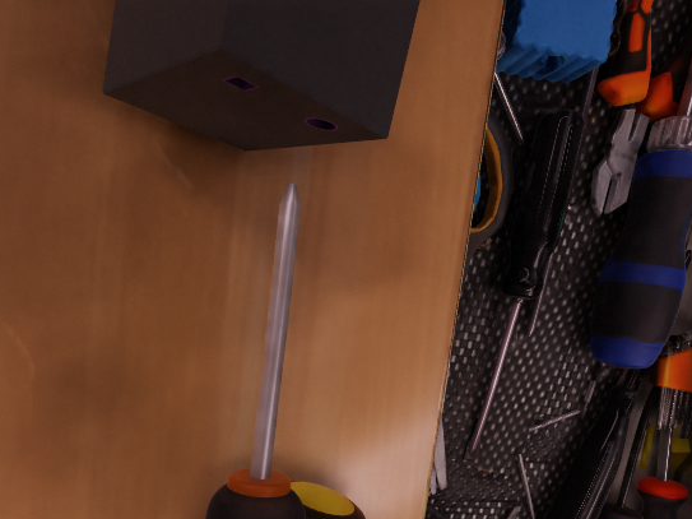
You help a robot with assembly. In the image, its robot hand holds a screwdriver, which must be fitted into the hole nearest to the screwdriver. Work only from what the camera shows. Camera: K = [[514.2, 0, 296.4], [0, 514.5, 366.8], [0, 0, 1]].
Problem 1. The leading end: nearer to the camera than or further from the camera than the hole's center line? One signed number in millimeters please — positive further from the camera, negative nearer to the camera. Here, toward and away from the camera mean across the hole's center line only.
-5

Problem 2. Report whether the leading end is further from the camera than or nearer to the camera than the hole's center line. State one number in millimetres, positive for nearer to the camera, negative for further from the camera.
+5

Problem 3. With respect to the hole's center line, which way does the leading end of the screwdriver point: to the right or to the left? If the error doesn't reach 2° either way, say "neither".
left

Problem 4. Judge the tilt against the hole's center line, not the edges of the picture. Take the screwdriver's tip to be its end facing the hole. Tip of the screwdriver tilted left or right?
Left

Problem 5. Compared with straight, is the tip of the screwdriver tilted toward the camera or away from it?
The tip is tilted 7° away from the camera.

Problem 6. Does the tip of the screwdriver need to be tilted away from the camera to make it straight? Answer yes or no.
no
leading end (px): (292, 184)
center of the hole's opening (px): (321, 124)
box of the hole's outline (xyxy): [307, 118, 335, 129]
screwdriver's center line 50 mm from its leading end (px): (266, 423)
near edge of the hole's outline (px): (322, 119)
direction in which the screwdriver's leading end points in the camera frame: [0.11, -0.99, -0.06]
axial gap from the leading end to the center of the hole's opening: 14 mm
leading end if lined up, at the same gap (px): (306, 192)
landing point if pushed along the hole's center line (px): (307, 113)
